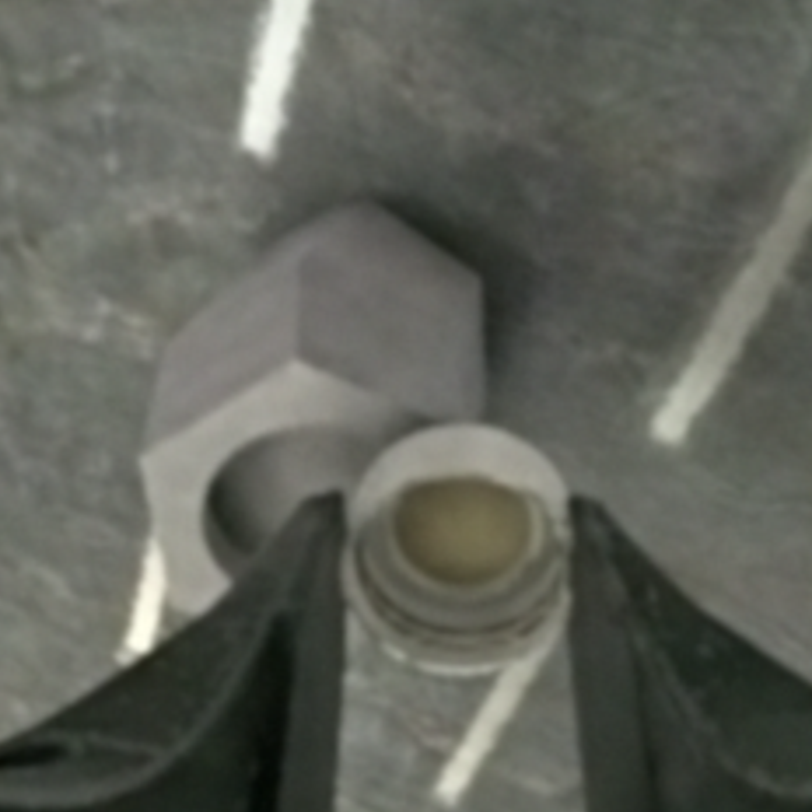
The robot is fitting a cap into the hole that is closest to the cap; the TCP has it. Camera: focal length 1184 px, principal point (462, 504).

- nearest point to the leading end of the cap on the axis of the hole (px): (315, 537)
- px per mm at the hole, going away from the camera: 6.2
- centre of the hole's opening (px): (315, 522)
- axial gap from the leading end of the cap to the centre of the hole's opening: 3.4 mm

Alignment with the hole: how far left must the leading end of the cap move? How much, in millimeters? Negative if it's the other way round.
19.7

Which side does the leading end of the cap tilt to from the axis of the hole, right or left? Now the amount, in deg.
6 deg right
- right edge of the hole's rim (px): (427, 512)

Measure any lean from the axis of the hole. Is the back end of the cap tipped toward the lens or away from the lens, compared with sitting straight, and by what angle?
Toward the lens, 5°

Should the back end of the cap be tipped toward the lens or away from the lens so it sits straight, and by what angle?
Away from the lens, 5°
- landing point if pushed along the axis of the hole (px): (459, 506)
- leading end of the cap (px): (462, 520)
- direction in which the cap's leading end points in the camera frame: [0.01, -0.48, 0.88]

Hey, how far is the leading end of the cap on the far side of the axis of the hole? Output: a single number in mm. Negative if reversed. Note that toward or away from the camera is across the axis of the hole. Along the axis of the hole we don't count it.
-0.4
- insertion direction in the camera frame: [-0.10, -0.54, 0.83]
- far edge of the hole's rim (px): (327, 611)
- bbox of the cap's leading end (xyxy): [354, 421, 571, 611]
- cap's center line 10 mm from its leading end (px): (461, 559)

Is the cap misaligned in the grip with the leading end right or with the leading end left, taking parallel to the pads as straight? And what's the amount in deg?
0 deg
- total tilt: 8 deg
